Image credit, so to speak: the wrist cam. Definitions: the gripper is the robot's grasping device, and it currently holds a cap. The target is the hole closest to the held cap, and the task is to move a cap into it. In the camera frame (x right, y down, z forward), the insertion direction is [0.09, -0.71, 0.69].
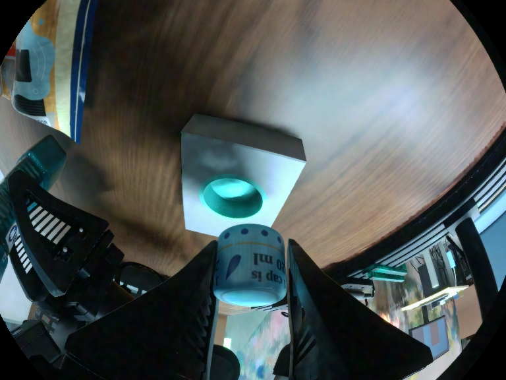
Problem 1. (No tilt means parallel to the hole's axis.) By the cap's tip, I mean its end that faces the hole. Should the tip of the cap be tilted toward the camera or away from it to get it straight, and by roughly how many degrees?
Toward the camera, 5.9°

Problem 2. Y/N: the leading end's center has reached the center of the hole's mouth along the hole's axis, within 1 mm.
No
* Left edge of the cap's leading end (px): (217, 239)

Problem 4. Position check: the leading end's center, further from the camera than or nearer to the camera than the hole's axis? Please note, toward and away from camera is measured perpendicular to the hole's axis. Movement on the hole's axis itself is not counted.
Nearer

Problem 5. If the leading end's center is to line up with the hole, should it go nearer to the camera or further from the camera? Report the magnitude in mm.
3.3 mm further
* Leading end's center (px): (250, 242)

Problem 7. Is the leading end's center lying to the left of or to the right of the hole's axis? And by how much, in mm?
13.6 mm right

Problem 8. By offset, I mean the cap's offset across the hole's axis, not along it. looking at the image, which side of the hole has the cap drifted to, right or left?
right
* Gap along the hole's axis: 29.0 mm
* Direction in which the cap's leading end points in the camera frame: [0.01, -0.65, 0.76]
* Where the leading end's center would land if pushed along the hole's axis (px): (255, 200)
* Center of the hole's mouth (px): (232, 200)
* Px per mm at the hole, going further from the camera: 1.0
